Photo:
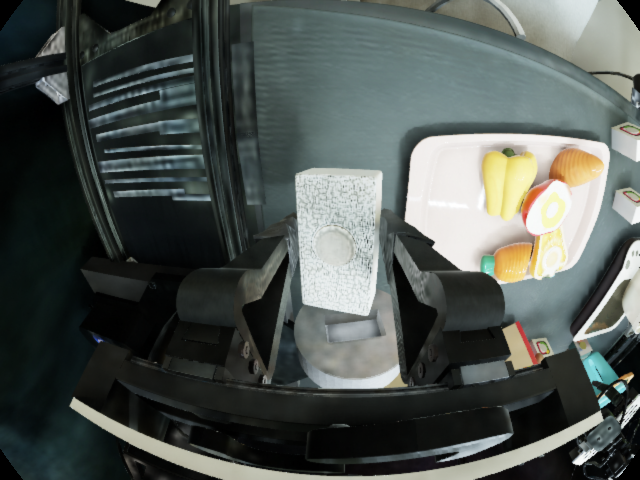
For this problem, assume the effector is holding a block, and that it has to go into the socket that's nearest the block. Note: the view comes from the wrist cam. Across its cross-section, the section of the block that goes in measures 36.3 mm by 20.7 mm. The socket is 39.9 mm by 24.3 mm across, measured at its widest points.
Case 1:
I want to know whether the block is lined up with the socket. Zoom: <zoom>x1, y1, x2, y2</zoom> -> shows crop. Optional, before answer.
<zoom>160, 80, 480, 400</zoom>
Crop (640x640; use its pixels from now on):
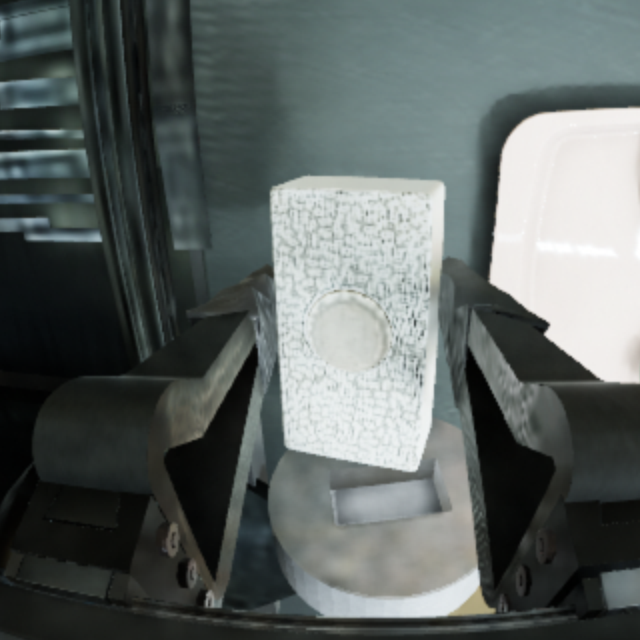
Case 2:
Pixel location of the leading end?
[359, 439]
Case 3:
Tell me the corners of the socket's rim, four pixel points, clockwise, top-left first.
[327, 470], [436, 458], [453, 510], [335, 525]
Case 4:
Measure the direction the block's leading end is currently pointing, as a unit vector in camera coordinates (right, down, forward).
[0.02, 0.92, 0.39]
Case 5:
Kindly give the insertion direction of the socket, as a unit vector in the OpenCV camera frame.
[0.04, 0.83, 0.56]
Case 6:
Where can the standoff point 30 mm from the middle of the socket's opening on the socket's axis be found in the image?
[394, 431]
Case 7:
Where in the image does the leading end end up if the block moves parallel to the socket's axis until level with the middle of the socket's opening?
[357, 520]
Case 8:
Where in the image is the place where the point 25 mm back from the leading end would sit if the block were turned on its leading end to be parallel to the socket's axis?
[360, 369]
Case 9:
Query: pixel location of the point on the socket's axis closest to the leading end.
[396, 408]
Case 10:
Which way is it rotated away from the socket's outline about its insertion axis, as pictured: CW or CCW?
CW
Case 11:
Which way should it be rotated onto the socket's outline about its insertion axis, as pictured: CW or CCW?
CCW
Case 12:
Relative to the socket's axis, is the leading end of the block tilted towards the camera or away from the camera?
towards
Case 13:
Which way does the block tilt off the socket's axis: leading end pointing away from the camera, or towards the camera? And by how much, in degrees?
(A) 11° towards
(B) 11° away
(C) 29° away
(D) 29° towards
A
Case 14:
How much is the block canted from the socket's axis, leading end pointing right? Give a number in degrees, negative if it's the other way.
+1
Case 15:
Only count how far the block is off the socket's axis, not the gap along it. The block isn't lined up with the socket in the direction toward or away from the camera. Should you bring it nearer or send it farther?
Farther
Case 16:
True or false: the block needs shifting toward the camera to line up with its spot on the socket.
False
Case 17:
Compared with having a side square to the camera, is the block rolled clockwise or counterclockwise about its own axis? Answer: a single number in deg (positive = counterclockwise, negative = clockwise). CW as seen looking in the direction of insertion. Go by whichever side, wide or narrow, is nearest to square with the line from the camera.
-15
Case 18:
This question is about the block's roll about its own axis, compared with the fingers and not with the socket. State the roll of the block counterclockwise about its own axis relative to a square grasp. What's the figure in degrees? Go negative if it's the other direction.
-15
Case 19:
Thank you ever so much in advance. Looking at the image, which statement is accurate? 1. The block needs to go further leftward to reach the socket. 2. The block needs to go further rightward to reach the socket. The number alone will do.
2
